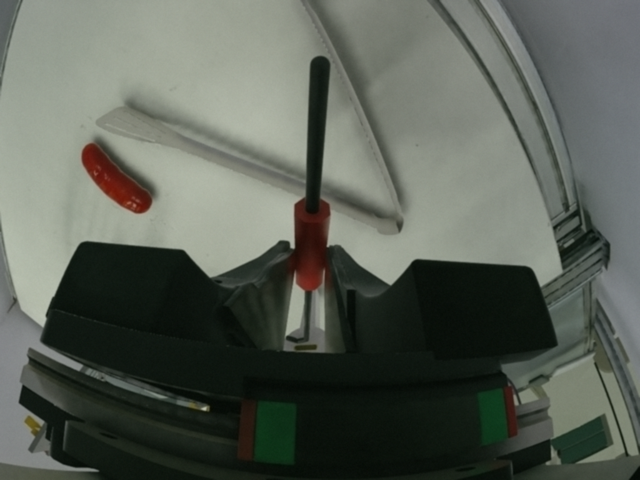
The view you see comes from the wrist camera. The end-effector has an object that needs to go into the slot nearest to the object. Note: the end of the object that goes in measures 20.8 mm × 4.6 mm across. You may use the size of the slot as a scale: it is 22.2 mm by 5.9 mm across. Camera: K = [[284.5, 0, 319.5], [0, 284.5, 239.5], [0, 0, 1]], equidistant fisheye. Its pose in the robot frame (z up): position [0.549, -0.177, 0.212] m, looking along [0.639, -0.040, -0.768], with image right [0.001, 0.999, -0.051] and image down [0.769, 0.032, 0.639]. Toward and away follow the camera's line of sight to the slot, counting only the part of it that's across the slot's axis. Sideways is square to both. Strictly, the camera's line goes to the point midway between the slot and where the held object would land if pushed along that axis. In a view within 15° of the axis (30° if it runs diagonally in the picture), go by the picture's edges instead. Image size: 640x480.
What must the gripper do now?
Tilt the object's back end 8° left and 18° away from the camera, pivoting on its leading end. Roll it 5° clockwise, as seen from its back end. Move the object 3.5 mm right. Then guide it straight in.
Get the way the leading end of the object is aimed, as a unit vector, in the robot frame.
[0.98, -0.07, -0.20]
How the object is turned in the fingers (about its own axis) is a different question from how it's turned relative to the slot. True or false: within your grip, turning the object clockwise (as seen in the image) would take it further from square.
False
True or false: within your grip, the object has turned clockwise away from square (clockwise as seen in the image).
False
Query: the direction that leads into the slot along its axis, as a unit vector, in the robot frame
[0.97, 0.22, 0.00]
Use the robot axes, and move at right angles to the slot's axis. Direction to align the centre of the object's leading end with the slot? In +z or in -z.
-z
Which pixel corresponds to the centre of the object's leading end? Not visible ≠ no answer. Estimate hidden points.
(297, 341)
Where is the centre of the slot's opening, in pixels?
(305, 347)
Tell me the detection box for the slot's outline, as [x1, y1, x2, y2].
[294, 344, 316, 350]
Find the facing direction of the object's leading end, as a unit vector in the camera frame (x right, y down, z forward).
[-0.06, 0.62, 0.78]
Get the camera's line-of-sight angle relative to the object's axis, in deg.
18°
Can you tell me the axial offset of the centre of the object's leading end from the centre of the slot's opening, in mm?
15.3 mm
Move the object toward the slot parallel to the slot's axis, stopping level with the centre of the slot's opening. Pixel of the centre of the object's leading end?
(302, 349)
